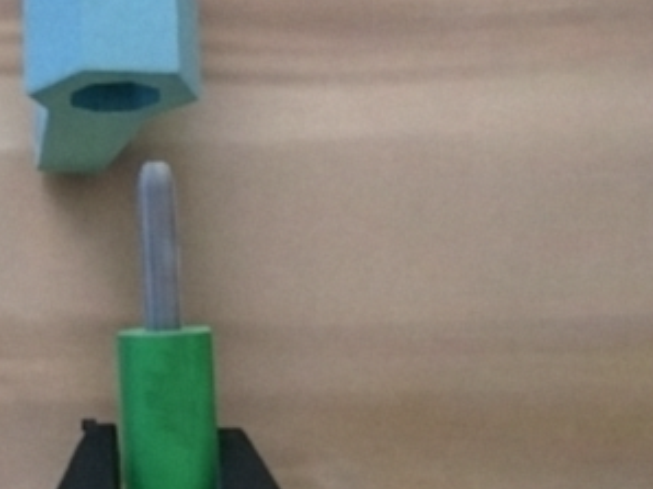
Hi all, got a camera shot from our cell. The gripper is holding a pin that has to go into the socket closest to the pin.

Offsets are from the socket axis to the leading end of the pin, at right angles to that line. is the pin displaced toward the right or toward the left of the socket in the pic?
toward the right

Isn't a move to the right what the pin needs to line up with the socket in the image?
No

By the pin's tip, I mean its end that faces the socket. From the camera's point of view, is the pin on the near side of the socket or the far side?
The near side.

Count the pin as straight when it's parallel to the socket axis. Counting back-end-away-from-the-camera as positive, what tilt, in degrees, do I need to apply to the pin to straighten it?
-7.1 degrees

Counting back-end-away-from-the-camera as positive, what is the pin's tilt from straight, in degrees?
7.1 degrees

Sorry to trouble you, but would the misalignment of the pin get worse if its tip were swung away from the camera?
No
